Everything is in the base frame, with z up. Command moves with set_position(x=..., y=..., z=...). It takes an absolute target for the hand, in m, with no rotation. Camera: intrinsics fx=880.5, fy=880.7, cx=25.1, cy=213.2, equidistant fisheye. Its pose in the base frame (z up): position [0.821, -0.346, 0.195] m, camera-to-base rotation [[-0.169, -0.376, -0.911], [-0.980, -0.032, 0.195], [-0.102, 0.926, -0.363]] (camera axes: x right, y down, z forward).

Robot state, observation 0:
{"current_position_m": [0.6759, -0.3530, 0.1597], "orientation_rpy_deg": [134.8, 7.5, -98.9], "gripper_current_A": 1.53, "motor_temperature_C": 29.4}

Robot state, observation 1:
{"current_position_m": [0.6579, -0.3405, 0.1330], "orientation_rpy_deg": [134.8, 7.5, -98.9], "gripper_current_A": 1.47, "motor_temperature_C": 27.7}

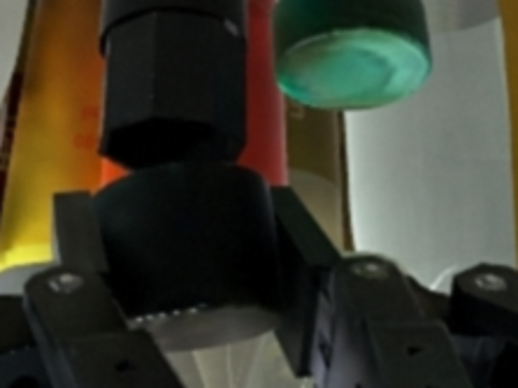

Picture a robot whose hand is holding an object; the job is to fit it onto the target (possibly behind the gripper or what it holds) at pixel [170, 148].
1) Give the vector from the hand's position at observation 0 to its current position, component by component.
[-0.0180, 0.0125, -0.0267]
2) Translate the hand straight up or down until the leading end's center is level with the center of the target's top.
set_position(x=0.6579, y=-0.3405, z=0.1234)
